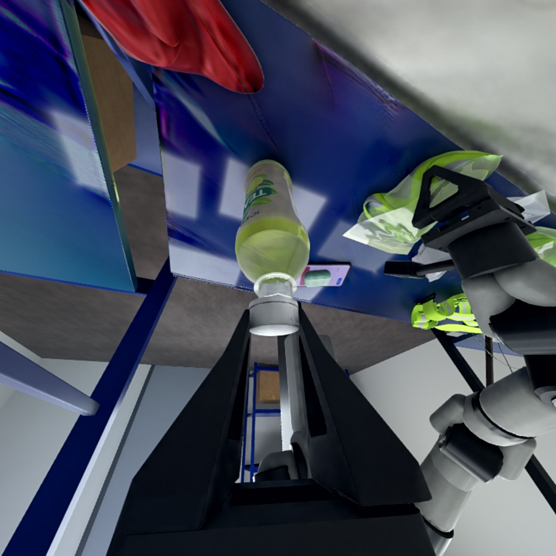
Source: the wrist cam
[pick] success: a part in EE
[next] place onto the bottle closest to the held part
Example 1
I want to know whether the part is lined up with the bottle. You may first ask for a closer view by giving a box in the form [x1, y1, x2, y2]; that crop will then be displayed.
[210, 240, 310, 340]
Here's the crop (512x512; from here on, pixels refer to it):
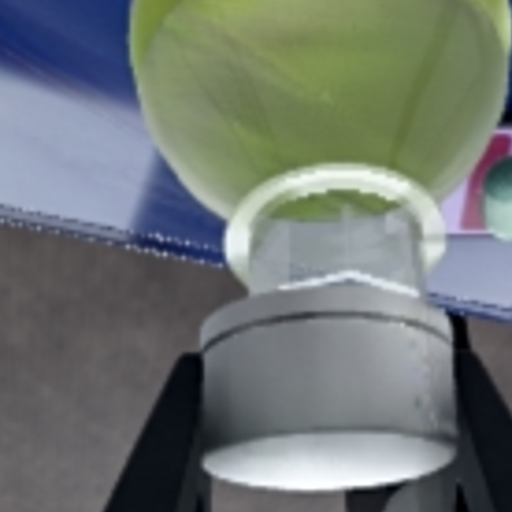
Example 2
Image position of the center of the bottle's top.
[340, 327]
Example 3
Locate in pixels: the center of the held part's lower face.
[326, 334]
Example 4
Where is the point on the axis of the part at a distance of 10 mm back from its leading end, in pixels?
[328, 413]
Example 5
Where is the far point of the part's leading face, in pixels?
[328, 372]
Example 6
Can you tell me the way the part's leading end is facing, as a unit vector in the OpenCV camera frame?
[-0.04, -0.88, 0.48]
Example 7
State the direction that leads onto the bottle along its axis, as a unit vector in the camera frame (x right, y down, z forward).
[-0.05, -0.74, 0.68]
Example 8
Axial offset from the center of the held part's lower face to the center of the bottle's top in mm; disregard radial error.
5.6 mm
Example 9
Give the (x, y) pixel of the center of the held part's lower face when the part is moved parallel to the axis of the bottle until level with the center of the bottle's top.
[324, 297]
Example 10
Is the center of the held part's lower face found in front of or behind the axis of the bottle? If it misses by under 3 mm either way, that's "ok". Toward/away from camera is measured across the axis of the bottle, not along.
in front
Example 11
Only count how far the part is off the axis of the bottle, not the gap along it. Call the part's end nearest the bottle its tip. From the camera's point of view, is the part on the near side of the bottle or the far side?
The near side.
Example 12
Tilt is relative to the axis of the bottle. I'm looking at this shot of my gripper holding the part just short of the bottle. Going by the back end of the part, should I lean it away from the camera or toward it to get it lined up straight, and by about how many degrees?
Toward the camera, 14°
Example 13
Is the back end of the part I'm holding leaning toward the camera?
No.
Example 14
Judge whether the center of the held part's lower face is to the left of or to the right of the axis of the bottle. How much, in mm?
1.9 mm left
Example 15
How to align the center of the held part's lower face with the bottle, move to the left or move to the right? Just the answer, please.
right
